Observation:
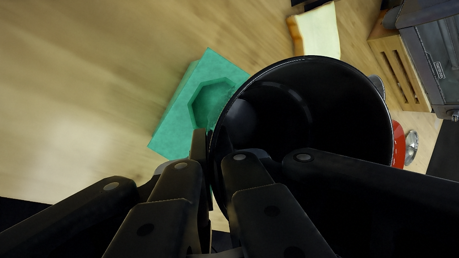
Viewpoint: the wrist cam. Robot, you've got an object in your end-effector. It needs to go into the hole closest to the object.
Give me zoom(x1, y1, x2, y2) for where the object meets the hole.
zoom(150, 0, 330, 180)
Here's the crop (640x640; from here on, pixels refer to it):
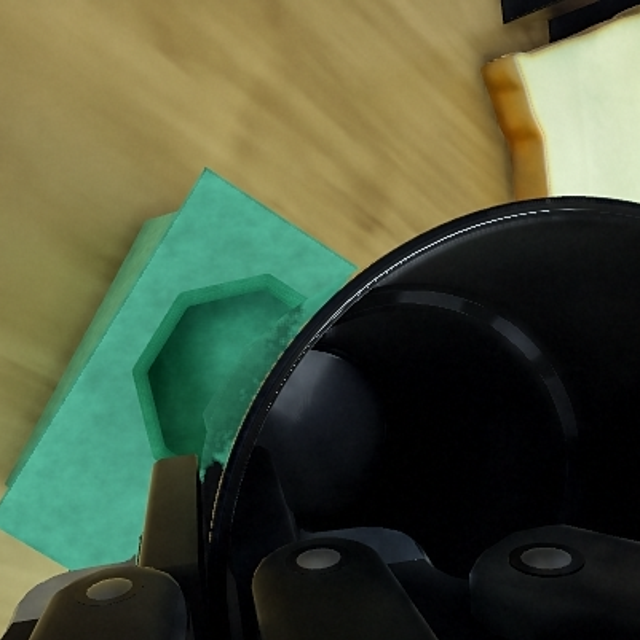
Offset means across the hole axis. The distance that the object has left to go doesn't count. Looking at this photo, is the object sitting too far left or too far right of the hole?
It's sitting too far right.
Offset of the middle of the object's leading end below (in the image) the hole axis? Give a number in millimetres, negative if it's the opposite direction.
10
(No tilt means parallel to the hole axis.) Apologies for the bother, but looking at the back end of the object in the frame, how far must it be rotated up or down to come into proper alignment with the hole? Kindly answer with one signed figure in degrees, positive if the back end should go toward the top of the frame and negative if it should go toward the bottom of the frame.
+3.4°
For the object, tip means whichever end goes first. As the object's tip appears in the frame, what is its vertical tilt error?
Tip tilted up
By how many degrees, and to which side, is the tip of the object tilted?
7.7° to the left
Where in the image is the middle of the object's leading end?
[303, 428]
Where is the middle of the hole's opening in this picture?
[248, 390]
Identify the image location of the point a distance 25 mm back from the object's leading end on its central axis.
[325, 440]
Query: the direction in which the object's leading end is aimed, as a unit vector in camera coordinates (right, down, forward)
[-0.19, -0.15, 0.97]
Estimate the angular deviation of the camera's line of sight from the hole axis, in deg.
0.9
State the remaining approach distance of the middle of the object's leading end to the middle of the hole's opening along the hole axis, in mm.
Can't tell exactly when looking along the axis: about 2 to 25 mm. A look from the side would settle it.
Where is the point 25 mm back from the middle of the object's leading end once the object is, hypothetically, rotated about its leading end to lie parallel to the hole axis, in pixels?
[312, 434]
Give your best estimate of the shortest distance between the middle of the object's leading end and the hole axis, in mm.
18
